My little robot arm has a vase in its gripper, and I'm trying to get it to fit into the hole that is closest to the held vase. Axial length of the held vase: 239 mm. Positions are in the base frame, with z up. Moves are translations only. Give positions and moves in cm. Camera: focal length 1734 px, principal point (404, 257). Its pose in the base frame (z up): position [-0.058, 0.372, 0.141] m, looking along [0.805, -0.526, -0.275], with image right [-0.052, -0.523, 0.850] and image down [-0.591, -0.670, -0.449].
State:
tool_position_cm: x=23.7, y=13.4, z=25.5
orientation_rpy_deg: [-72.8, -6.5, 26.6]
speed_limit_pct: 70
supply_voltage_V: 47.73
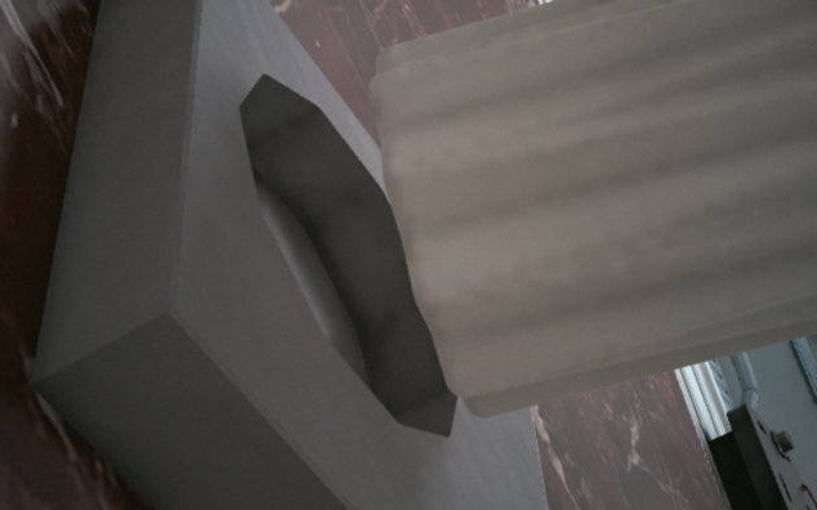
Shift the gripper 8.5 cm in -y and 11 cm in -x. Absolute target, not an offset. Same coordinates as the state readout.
x=12.7, y=4.9, z=25.5
